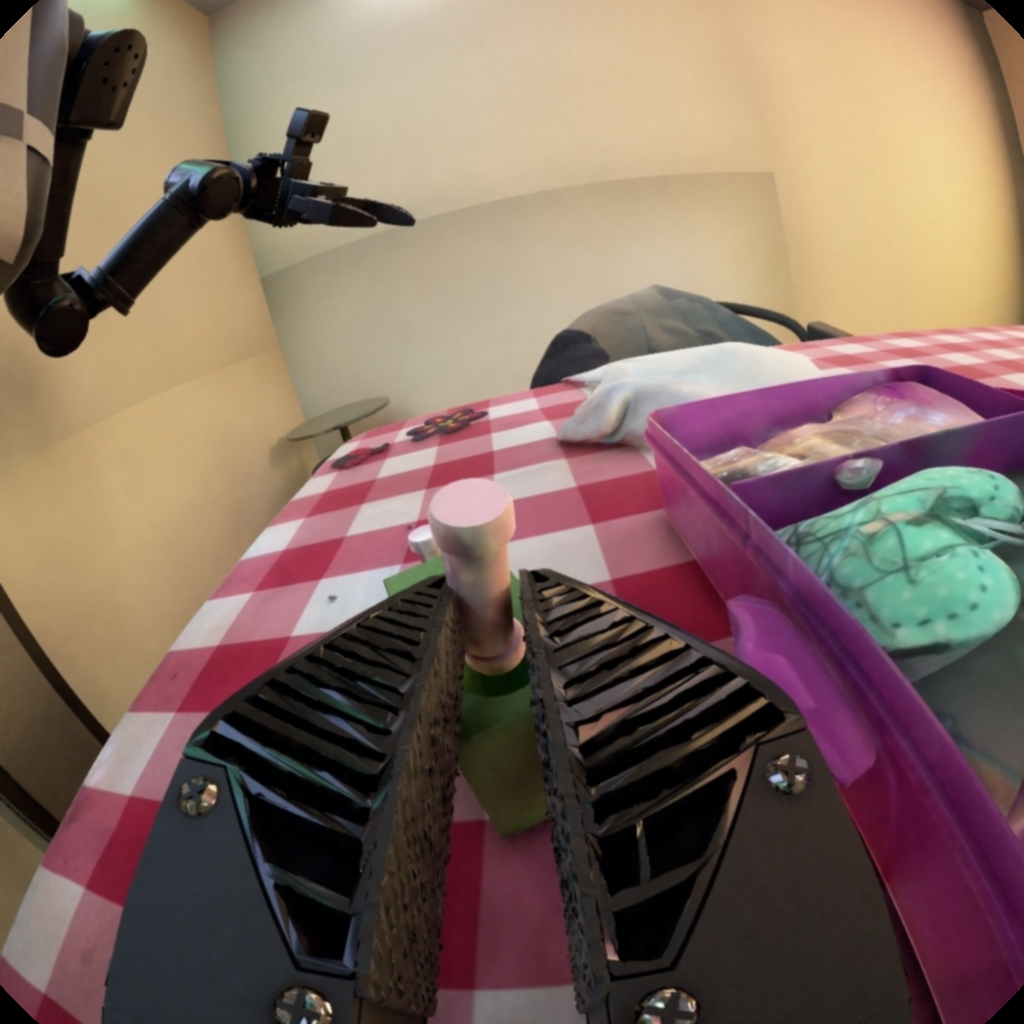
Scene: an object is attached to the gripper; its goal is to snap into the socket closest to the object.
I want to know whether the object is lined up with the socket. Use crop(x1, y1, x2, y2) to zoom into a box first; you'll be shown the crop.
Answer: crop(310, 480, 620, 790)
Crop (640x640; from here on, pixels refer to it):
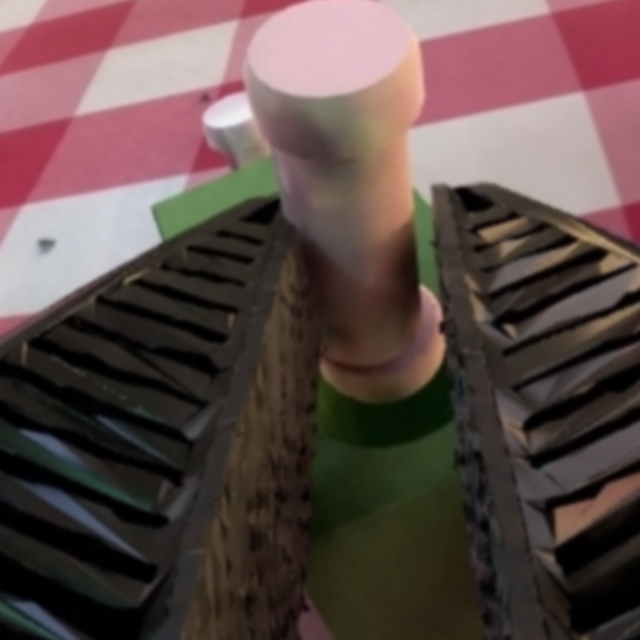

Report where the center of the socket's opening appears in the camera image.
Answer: [393, 379]

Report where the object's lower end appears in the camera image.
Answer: [381, 355]

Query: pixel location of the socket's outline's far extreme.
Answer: [373, 323]

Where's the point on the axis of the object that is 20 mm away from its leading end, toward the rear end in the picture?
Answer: [360, 223]

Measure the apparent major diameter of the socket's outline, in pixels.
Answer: 185

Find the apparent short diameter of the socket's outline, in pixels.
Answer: 123

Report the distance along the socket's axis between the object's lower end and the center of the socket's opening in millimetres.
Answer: 2.0 mm

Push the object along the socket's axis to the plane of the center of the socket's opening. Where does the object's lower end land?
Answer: [386, 369]

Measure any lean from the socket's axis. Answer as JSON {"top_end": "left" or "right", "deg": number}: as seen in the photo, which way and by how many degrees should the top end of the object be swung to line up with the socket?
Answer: {"top_end": "left", "deg": 6}

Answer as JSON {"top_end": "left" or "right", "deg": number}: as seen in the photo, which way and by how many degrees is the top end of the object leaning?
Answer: {"top_end": "right", "deg": 6}

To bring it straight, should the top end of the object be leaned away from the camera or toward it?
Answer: Lean it 15 degrees away from the camera.

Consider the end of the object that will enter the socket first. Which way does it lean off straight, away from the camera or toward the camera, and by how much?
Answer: Away from the camera, 15°

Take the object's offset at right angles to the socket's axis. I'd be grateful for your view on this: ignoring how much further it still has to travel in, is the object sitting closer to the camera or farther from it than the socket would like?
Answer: farther

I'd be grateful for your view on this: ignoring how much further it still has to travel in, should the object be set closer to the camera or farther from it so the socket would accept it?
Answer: closer
